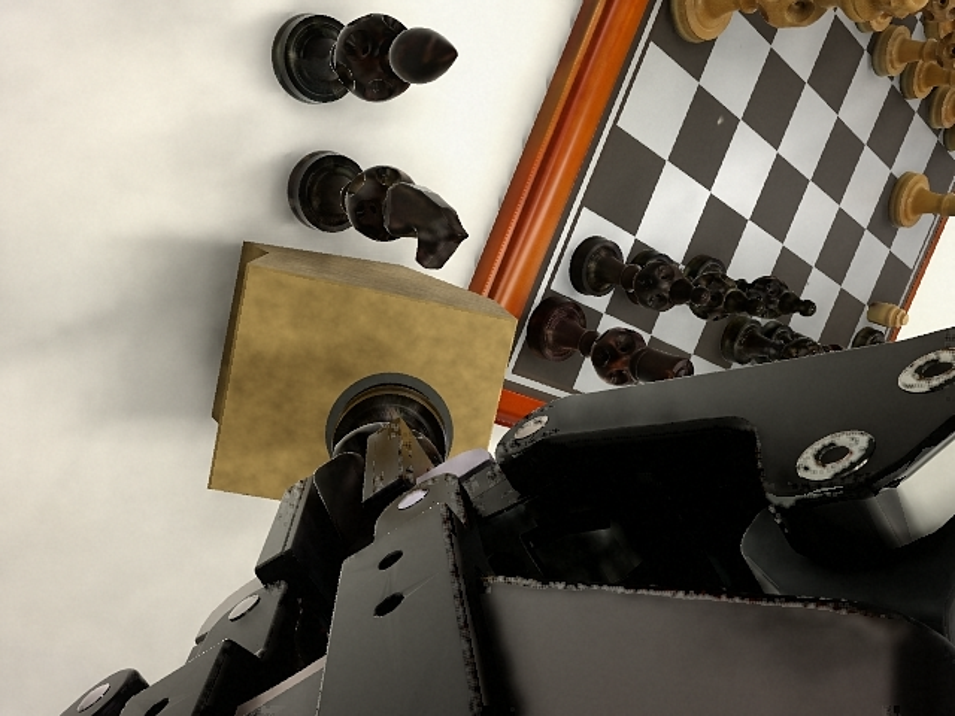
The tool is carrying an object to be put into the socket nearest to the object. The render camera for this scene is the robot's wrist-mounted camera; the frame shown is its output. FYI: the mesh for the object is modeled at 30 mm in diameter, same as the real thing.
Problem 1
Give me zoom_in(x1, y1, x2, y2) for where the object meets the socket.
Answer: zoom_in(210, 280, 570, 640)
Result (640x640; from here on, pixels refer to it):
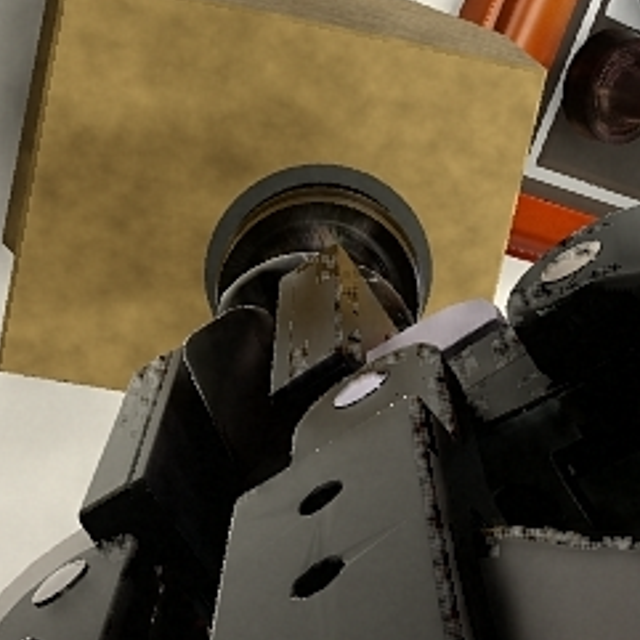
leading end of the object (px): (320,287)
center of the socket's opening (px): (319,274)
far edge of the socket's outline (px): (324,364)
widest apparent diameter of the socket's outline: 190 px
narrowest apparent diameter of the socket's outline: 181 px
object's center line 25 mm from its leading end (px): (313,329)
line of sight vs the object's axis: 13 deg
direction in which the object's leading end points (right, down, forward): [-0.07, -0.11, 0.99]
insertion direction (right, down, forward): [-0.12, -0.19, 0.97]
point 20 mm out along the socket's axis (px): (321,310)
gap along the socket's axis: 28 mm
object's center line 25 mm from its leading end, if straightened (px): (324,342)
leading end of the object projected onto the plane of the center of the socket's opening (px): (318,238)
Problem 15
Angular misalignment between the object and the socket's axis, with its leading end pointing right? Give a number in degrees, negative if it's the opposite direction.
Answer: 3
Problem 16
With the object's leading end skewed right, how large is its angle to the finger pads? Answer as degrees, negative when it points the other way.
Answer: 0
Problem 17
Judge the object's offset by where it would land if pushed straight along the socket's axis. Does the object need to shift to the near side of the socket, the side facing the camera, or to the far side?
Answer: far
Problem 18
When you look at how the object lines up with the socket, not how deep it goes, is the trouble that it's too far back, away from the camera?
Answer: No
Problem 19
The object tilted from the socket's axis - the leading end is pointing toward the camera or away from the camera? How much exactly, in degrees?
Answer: away, 4 deg
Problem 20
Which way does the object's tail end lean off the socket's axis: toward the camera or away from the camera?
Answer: toward
